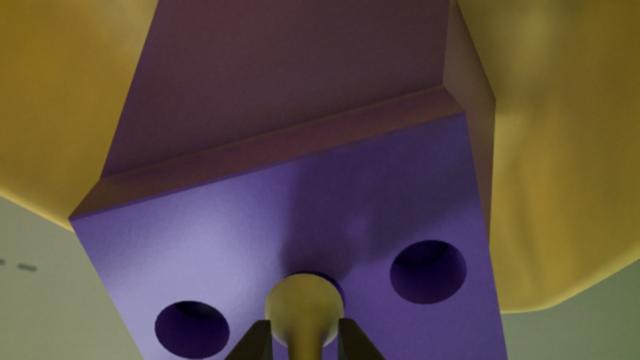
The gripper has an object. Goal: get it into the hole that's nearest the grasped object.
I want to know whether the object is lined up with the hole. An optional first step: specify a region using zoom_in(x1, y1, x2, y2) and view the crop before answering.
zoom_in(190, 160, 380, 350)
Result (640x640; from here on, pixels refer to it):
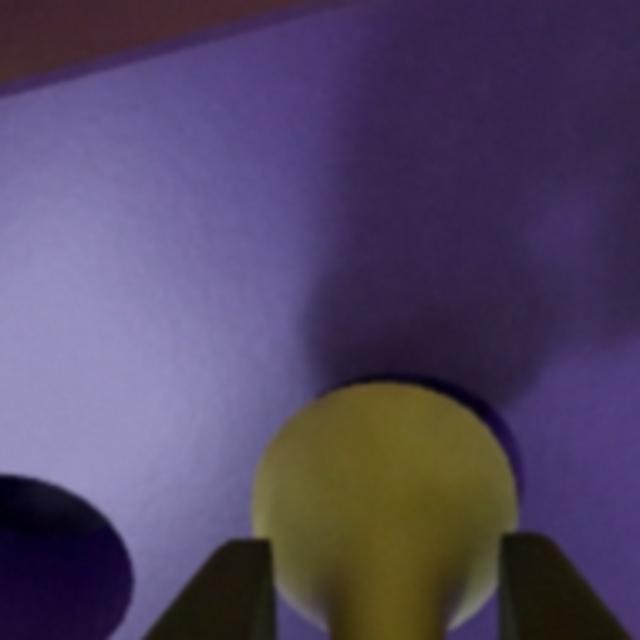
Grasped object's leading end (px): (384, 492)
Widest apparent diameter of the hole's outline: 255 px
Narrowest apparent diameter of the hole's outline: 206 px
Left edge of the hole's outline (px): (268, 482)
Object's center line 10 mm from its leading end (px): (384, 588)
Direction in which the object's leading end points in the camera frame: [-0.02, -0.38, 0.93]
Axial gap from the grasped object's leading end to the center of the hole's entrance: 9 mm
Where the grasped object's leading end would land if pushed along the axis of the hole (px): (384, 415)
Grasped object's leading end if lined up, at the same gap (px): (398, 559)
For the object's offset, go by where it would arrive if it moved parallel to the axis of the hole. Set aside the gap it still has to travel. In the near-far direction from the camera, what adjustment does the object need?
Move it farther from the camera.
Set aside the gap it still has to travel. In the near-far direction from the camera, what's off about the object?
It's too near the camera.
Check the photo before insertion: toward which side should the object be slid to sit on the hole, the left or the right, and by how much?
The right, 1 mm
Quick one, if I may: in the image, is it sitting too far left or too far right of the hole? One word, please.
left
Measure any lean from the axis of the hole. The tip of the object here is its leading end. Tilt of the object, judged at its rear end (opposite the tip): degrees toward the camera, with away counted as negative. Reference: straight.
3°
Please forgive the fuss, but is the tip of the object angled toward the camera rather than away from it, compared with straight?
No
